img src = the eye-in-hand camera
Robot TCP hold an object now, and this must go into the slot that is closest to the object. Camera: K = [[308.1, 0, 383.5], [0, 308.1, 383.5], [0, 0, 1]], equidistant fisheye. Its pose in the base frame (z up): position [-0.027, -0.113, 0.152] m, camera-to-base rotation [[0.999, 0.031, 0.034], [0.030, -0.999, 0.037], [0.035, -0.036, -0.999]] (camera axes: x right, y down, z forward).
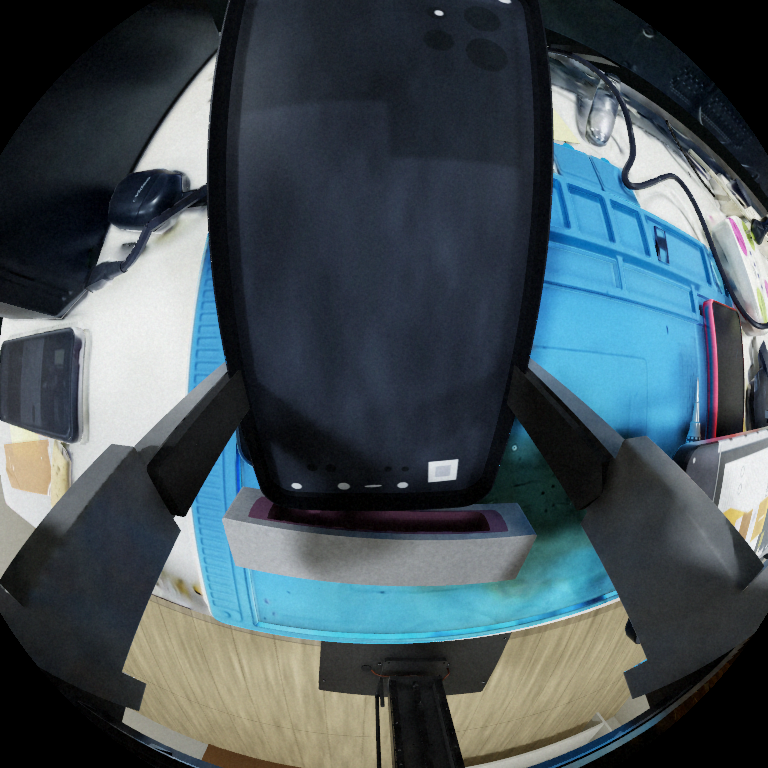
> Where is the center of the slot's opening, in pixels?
(380, 520)
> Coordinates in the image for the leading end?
(376, 503)
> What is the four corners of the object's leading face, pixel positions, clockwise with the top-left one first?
(283, 493), (468, 491), (473, 507), (278, 509)
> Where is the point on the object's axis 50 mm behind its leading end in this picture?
(378, 368)
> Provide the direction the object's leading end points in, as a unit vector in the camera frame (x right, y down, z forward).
[-0.02, 0.88, 0.47]
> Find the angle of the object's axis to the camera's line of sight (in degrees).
39°
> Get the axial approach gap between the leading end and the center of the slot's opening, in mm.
7 mm
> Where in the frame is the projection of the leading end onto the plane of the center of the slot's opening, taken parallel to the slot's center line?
(375, 519)
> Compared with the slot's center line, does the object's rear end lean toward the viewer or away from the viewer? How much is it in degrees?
toward, 12°
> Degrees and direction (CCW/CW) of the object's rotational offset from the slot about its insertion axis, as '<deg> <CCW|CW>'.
2 CCW
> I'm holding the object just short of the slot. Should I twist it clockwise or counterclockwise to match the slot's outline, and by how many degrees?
Clockwise, 2 degrees.
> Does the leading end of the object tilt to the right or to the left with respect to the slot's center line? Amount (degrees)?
right, 3°
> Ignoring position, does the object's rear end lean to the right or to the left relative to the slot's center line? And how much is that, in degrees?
left, 3°
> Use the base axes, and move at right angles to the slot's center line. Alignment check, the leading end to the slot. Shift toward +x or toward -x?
+x
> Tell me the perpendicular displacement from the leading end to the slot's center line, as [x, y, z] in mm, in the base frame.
[1.9, -0.1, 0.1]
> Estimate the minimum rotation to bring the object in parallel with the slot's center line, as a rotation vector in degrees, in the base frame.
[-12, 2, -3]
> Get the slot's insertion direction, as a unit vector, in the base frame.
[-0.04, -0.95, -0.32]
